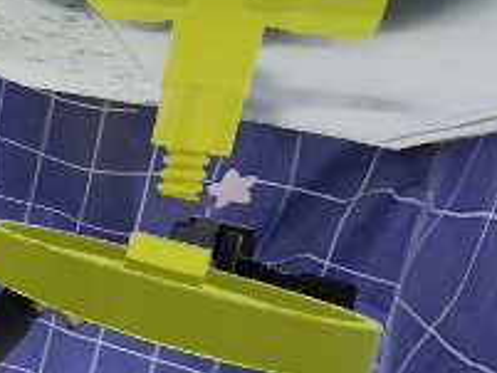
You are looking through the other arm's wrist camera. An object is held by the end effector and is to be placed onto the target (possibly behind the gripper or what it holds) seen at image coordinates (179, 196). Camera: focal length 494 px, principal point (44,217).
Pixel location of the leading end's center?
(171,240)

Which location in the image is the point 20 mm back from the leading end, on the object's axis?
(161,277)

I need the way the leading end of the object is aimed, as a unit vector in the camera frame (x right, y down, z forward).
[0.24, -0.97, -0.03]

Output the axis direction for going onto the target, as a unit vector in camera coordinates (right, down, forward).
[0.19, -0.97, -0.16]

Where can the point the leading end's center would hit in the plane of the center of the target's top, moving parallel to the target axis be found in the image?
(181,196)

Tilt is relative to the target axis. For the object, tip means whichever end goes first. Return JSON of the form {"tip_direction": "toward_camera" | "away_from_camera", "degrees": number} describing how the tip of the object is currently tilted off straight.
{"tip_direction": "away_from_camera", "degrees": 8}

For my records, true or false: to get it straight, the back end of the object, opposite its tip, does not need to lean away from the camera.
False

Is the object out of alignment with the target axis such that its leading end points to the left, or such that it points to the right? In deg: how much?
Right, 1°
